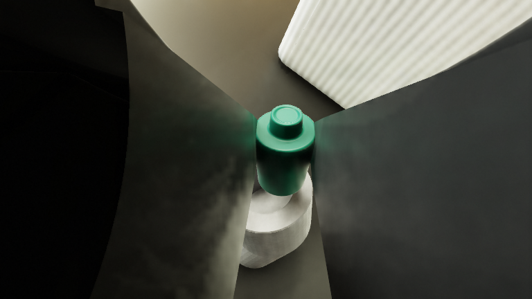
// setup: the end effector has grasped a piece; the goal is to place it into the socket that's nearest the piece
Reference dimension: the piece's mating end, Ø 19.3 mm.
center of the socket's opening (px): [265, 187]
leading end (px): [281, 177]
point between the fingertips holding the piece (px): [282, 133]
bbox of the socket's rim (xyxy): [237, 164, 293, 213]
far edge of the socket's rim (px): [262, 164]
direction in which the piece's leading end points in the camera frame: [0.00, 0.69, 0.72]
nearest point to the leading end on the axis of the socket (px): [263, 177]
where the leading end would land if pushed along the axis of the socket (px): [282, 188]
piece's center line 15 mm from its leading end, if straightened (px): [278, 152]
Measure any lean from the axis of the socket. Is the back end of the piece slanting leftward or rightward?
It slants rightward.
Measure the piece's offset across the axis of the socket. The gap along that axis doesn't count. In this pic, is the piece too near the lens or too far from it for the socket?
Too near
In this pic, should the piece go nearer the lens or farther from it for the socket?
Farther
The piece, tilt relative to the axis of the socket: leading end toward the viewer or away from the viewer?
toward
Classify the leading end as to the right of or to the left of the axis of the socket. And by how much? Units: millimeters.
6.4 mm right
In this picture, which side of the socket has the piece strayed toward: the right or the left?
It has strayed toward the right.
